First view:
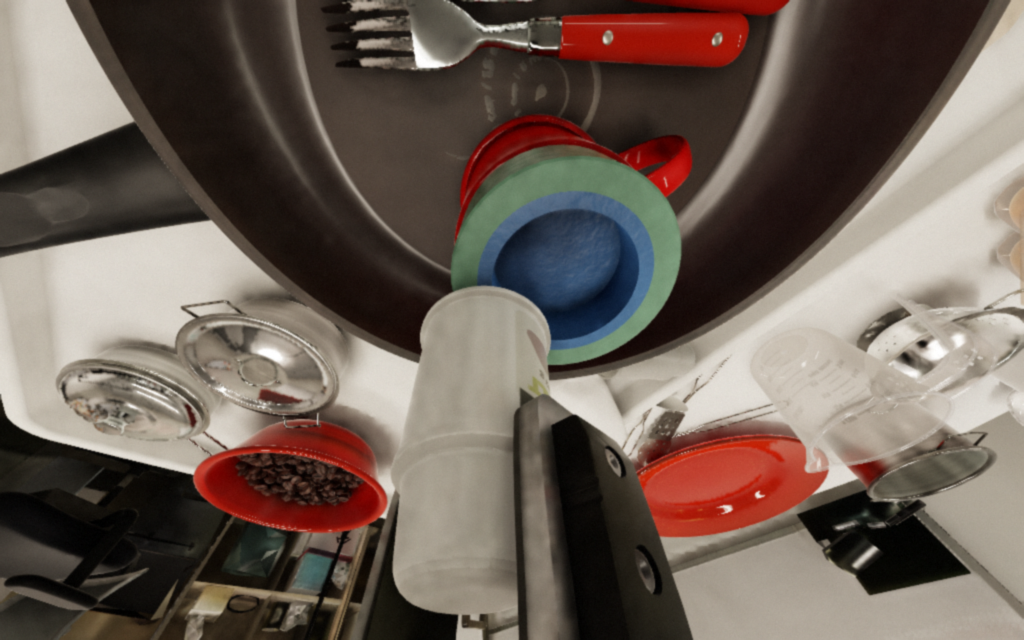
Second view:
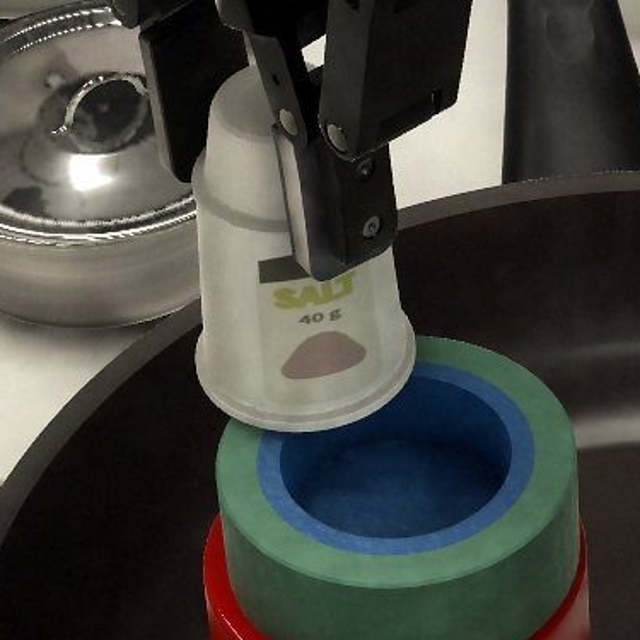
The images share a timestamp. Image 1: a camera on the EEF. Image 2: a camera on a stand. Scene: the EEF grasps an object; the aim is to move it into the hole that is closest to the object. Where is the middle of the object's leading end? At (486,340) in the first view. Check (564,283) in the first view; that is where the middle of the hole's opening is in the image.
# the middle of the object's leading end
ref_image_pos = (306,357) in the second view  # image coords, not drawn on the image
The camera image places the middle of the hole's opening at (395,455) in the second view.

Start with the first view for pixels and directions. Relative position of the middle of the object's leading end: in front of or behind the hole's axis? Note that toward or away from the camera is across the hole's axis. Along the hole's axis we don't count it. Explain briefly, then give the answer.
The first view: leading end at (486,340), hole at (564,283)
The second view: leading end at (306,357), hole at (395,455)
Let g be the gap along the axis, d the offset away from the first view's camera, and s the offset to the right in the first view
s ≈ -29.1 mm
In the first view it looks 9.7 mm out along the axis: 0.51 g + 0.83 d + 0.24 s = 9.7
In the second view it looks 22.1 mm out along the axis: 0.72 g + 0.05 d - 0.69 s = 22.1
Solving: g = 1.5 mm, d = 19.2 mm
Answer: behind
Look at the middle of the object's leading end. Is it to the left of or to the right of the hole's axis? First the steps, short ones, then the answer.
Leading end at (486,340), hole at (564,283)
Gap along the axis ≈ 1.2 mm
Pushed straight in, it lands at (486,338)
Its miss has a component of 83.6 px to the left
Scale that way ≈ 2.87 px/mm
Offset = 83.6 / 2.87 = 29.1 mm
Answer: left
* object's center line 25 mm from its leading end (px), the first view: (482,394)
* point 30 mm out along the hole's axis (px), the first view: (585,341)
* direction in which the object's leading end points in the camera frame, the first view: [-0.03, -0.58, 0.81]
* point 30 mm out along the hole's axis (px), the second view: (387,348)
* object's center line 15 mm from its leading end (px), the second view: (300,304)
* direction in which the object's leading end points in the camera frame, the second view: [0.07, 0.73, 0.68]
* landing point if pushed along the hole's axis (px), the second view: (306,361)
